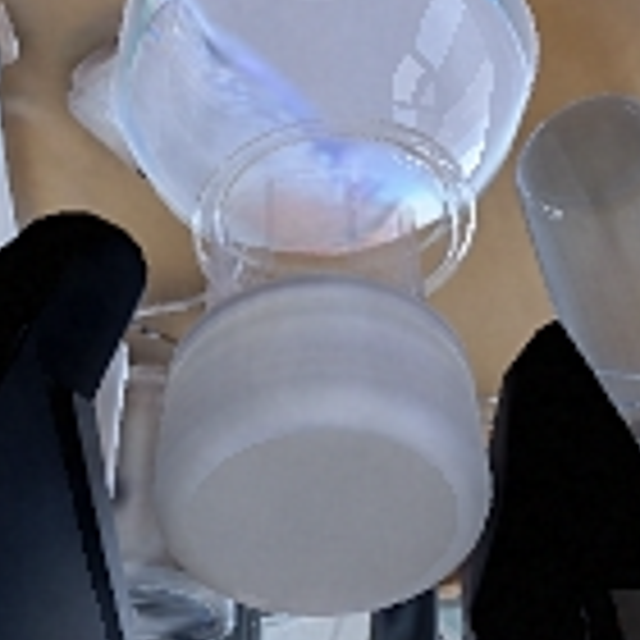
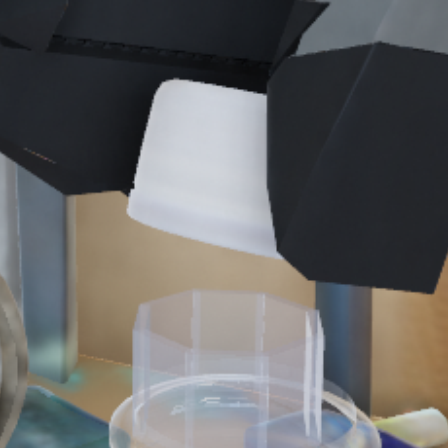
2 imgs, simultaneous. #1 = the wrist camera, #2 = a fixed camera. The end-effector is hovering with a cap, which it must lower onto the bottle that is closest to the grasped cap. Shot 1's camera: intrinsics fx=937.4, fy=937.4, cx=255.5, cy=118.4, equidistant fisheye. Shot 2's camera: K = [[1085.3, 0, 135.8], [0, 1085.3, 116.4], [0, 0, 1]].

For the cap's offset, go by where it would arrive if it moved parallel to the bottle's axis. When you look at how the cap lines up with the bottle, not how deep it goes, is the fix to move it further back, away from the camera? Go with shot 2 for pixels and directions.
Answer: No
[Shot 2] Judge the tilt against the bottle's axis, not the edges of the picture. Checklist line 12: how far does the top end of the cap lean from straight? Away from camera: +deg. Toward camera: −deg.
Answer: 10.3°
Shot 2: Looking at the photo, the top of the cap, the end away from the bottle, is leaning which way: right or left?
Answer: right
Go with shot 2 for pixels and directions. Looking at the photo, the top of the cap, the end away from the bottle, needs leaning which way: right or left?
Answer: left
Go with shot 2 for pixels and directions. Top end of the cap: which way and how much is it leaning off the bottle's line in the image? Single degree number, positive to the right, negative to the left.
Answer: 10.5°
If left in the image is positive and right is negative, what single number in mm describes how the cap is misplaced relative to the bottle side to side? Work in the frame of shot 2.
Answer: -1.8 mm
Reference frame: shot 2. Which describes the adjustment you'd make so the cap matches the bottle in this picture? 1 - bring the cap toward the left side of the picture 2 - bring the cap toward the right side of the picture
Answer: 1
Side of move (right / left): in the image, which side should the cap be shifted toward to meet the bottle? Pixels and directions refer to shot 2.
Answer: Left
